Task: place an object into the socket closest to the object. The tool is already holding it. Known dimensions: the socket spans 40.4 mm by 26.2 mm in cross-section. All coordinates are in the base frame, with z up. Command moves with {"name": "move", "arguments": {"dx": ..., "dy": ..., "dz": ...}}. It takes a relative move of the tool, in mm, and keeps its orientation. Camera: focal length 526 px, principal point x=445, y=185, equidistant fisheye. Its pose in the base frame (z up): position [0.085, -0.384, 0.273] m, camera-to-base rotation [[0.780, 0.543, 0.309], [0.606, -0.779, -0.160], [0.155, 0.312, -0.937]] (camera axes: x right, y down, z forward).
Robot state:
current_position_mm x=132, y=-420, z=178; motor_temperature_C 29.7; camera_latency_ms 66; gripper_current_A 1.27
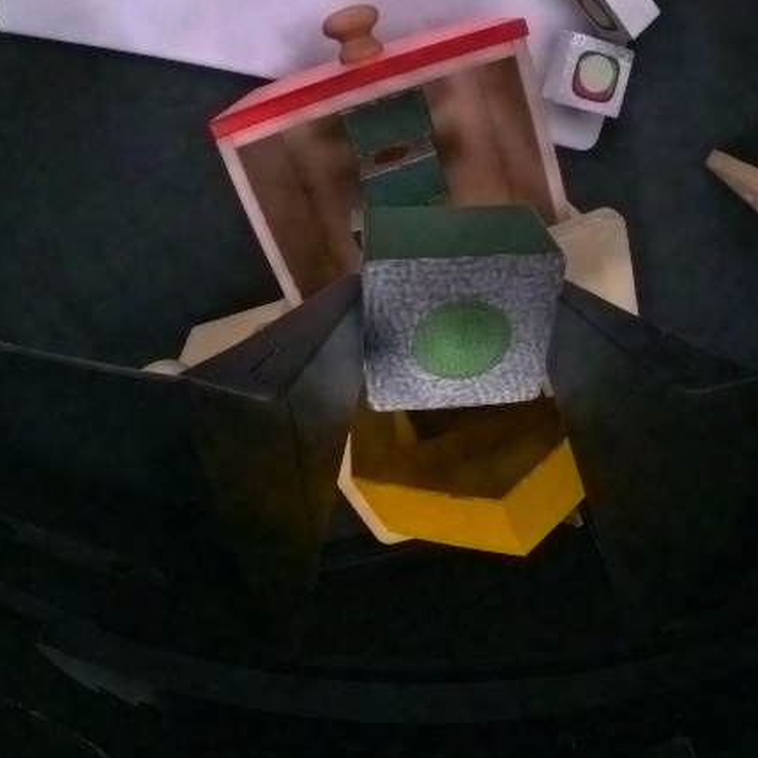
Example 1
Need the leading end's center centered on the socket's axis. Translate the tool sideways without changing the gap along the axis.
{"name": "move", "arguments": {"dx": 1, "dy": 2, "dz": -11}}
